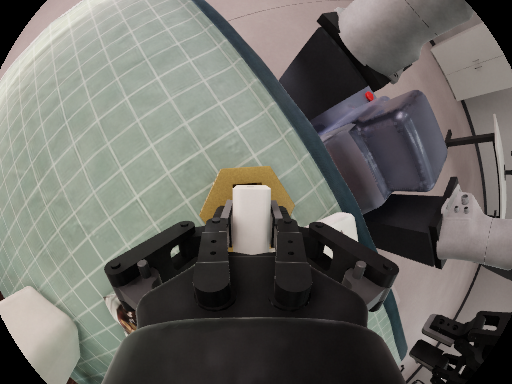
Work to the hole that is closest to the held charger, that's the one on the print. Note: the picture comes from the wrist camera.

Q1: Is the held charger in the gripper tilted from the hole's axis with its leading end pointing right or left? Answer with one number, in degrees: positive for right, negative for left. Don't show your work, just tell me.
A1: 12
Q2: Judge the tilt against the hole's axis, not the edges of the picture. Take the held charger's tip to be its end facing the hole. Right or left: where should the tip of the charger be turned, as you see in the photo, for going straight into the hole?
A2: left
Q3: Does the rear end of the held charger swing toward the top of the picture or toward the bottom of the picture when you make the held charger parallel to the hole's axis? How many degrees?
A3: 4° up
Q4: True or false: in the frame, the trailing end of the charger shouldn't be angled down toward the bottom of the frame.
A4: True
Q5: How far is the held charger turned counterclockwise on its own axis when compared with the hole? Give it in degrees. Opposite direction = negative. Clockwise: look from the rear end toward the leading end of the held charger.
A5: -4
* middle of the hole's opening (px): (249, 210)
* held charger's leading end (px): (251, 212)
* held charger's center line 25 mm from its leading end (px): (251, 218)
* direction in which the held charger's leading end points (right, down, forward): [-0.02, -0.09, 1.00]
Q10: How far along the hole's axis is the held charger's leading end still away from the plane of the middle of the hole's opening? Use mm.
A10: Unclear when looking along the axis: roughly 0 to 16 mm. A look from the side would settle it.
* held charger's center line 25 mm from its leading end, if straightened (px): (258, 216)
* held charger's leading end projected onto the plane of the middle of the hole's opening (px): (249, 210)
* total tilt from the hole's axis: 13°
